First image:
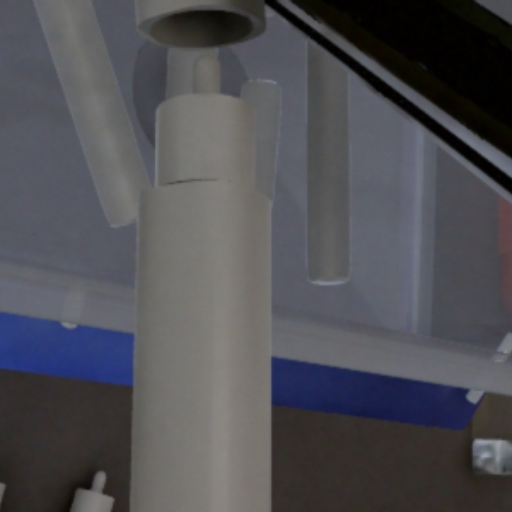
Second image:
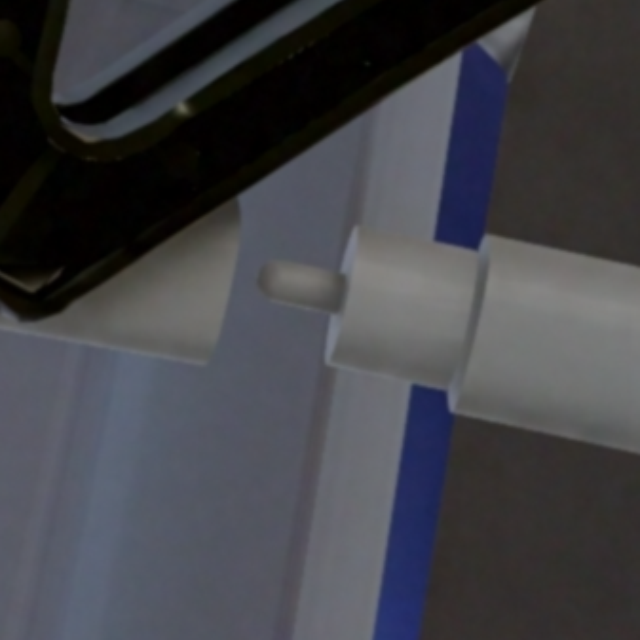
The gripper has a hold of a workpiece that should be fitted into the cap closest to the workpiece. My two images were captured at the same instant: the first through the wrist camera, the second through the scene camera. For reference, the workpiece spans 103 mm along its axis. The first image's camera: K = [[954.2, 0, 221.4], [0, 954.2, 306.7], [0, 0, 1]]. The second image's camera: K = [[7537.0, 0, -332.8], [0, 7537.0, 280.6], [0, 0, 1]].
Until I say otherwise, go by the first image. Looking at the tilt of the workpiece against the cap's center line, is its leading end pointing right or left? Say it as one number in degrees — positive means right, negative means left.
4

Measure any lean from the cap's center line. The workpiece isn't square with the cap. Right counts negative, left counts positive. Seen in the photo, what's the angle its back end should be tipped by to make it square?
-4°

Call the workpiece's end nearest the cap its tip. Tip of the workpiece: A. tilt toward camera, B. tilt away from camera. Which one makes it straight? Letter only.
A

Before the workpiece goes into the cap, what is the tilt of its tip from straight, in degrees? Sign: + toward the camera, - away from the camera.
-6°

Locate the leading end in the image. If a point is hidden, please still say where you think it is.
(206, 55)

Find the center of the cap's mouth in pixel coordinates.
(201, 29)

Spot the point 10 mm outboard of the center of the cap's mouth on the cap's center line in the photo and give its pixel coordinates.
(206, 122)

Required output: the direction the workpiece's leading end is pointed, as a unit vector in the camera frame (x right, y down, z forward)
[0.01, -0.99, 0.16]

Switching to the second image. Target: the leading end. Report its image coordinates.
(256, 276)

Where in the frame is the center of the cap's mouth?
(216, 275)

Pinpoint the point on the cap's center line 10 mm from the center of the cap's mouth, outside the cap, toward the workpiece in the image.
(350, 299)

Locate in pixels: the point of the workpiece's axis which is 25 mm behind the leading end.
(594, 350)

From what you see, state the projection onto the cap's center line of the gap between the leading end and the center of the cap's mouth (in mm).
2.9 mm

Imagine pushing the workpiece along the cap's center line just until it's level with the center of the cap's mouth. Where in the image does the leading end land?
(218, 269)

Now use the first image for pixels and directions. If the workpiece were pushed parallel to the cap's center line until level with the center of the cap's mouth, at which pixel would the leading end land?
(205, 28)

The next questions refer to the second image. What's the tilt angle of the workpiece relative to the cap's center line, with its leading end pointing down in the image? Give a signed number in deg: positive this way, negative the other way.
-2

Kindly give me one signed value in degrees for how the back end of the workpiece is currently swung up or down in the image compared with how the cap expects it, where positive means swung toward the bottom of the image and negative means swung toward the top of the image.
+2°
